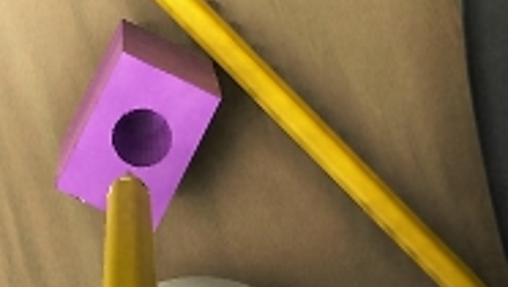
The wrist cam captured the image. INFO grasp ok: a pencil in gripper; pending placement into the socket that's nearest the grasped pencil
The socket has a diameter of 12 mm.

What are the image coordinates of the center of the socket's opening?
(142, 138)
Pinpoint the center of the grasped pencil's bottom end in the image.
(128, 172)
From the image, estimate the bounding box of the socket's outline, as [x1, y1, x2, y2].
[112, 108, 172, 167]
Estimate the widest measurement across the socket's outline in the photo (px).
61 px
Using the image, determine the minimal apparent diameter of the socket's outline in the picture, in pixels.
58 px
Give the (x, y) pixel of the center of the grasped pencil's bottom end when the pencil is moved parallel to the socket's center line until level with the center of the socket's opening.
(127, 138)
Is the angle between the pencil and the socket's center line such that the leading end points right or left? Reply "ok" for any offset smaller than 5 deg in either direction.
ok
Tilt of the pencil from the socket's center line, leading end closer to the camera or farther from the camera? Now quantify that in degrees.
farther, 4.7 deg
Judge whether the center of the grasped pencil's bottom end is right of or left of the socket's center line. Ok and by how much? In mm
left, 2.8 mm
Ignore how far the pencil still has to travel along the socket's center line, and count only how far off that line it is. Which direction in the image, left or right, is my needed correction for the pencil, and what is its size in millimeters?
Right, 2.8 mm
